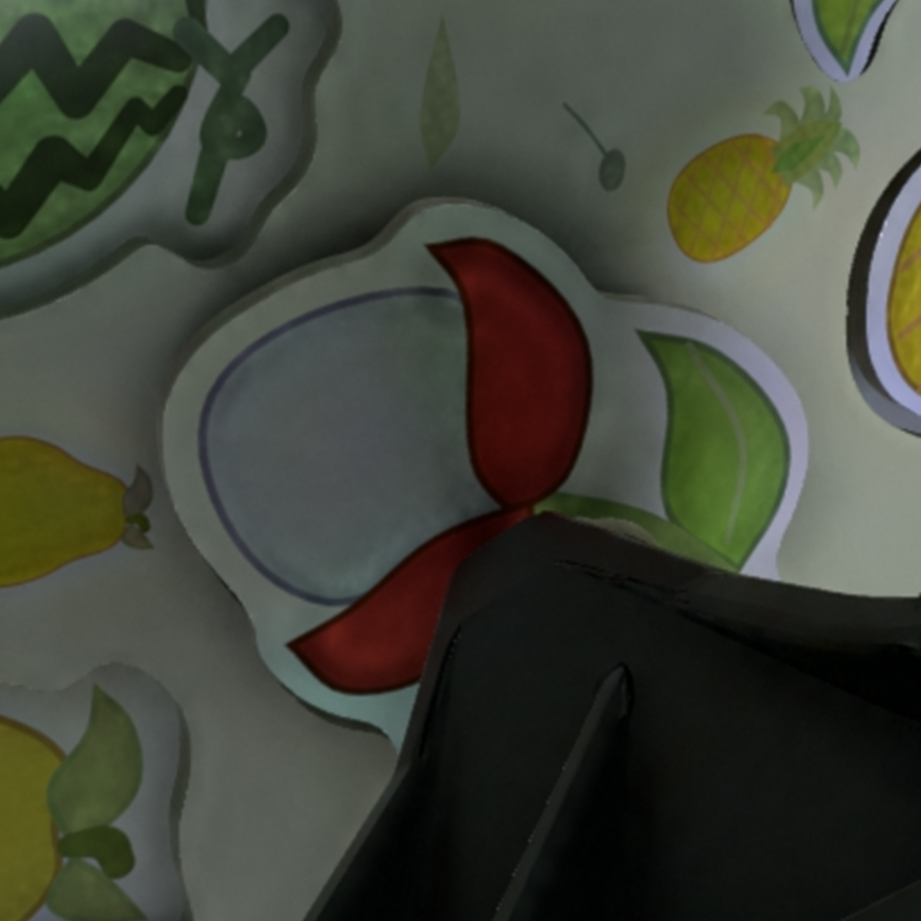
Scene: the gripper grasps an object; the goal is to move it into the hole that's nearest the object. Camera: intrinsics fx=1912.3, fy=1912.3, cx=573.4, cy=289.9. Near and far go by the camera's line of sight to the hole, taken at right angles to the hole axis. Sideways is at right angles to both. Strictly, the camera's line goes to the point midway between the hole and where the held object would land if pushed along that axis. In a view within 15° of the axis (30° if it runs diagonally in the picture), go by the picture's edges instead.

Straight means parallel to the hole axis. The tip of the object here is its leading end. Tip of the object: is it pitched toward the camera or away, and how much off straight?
Away, 6°

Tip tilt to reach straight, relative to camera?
6° toward the camera.

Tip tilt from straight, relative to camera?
6° away from the camera.

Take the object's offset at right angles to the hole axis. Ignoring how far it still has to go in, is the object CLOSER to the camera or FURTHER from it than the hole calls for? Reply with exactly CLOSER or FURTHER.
CLOSER

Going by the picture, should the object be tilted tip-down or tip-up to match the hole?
tip-down

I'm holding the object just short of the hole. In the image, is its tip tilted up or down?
Up

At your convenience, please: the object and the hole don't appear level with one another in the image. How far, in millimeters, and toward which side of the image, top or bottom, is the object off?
Toward the top, 1.0 mm

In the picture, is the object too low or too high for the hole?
It's too high in the picture.

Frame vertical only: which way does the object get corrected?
Toward the bottom
